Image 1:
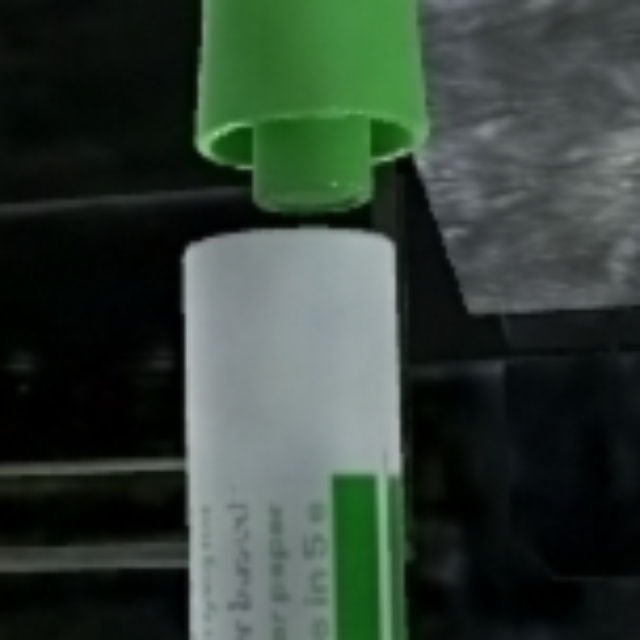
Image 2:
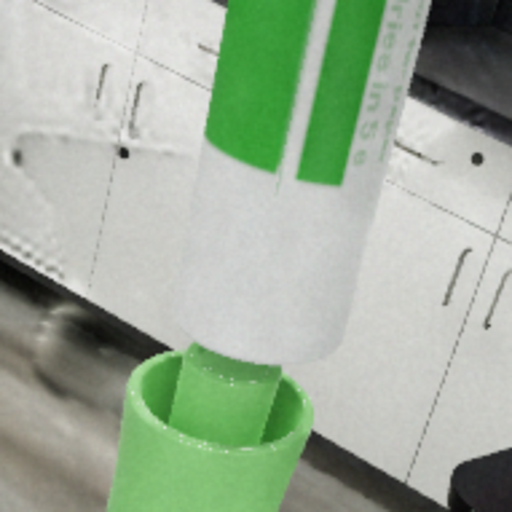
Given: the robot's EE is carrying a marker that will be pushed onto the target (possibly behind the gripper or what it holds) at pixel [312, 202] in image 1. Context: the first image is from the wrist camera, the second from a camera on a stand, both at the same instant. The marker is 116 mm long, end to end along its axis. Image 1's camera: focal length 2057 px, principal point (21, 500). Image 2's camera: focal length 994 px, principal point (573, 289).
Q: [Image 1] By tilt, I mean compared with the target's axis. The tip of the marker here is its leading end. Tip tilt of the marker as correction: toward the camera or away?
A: As correction, the tip should be tilted 4° away from the camera.
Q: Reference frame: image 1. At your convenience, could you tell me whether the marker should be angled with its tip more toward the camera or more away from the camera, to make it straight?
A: Away
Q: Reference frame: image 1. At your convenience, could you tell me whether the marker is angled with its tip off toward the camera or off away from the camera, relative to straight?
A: Toward
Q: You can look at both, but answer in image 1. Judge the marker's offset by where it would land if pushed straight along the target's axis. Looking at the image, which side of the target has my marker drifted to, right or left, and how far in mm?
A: Left, 2.0 mm
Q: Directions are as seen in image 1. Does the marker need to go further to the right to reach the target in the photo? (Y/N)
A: Y
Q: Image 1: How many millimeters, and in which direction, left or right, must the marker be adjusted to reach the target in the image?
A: 2.0 mm, right
